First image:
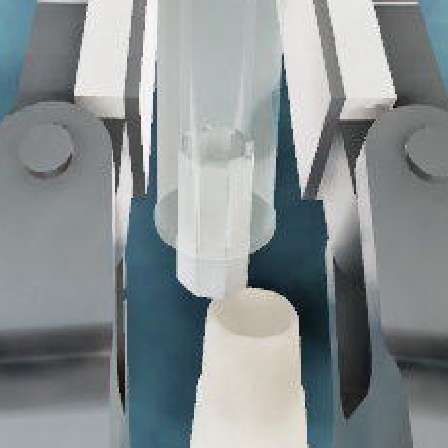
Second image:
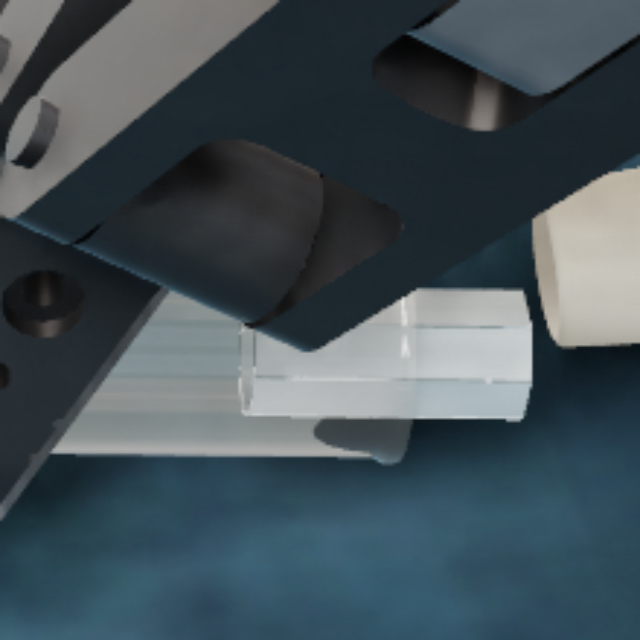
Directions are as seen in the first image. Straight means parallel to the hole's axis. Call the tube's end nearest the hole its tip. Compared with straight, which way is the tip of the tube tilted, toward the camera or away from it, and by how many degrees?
Away from the camera, 10°

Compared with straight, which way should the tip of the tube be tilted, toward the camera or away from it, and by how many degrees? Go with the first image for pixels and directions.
Toward the camera, 10°

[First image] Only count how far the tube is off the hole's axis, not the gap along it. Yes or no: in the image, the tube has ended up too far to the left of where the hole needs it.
Yes

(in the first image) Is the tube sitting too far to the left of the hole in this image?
Yes

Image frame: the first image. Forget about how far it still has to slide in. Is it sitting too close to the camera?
No

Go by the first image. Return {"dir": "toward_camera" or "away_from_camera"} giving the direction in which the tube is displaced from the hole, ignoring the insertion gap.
{"dir": "away_from_camera"}

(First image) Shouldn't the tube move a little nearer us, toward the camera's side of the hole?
Yes
